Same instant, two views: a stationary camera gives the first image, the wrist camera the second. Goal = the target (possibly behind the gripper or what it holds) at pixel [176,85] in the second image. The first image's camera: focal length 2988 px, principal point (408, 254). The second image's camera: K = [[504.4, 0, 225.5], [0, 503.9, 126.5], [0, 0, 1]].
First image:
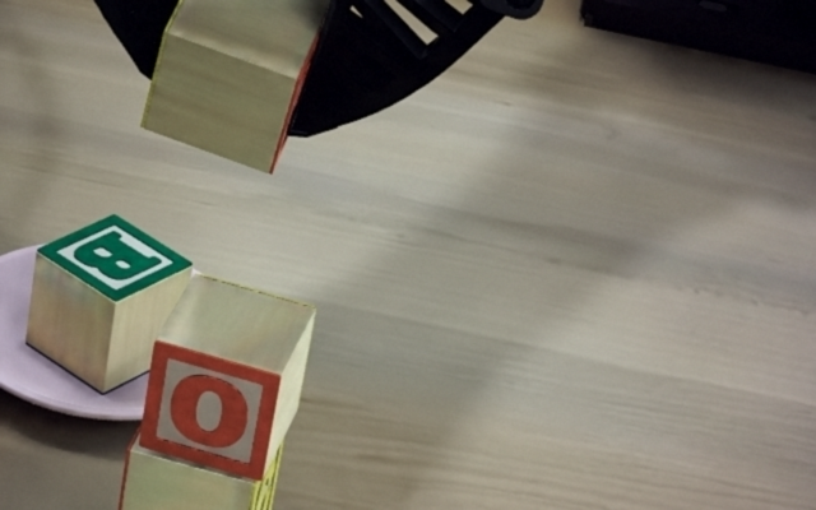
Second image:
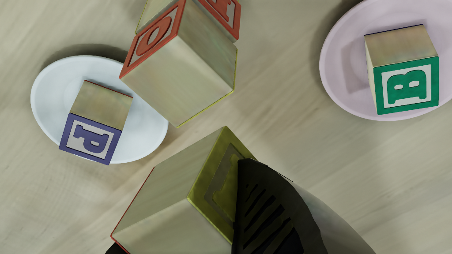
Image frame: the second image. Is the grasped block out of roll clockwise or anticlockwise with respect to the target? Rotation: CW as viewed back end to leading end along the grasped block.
anticlockwise
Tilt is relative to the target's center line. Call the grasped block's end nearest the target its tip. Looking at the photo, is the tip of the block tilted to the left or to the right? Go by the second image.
To the right.
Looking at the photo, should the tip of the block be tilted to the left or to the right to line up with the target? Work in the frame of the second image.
To the left.
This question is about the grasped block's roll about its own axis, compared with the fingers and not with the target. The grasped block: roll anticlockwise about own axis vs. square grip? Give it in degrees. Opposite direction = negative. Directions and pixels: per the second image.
2
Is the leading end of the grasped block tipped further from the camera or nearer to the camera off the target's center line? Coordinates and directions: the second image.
further
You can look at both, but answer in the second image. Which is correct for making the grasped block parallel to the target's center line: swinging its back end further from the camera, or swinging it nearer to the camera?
further
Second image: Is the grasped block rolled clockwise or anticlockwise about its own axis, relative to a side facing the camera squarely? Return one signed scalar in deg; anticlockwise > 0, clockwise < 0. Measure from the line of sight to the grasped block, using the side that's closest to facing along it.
-30
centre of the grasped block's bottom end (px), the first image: (225, 109)
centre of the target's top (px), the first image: (236, 323)
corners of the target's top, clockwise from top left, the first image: (194, 271), (317, 306), (281, 377), (153, 340)
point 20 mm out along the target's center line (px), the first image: (249, 248)
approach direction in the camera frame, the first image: [-0.17, 0.83, 0.53]
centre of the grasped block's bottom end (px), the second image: (220, 181)
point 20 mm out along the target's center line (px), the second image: (168, 121)
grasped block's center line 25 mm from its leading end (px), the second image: (191, 245)
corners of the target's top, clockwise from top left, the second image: (117, 78), (176, 33), (235, 91), (176, 129)
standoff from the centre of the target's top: 44.0 mm
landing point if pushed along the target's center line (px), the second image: (229, 91)
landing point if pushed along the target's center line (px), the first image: (198, 276)
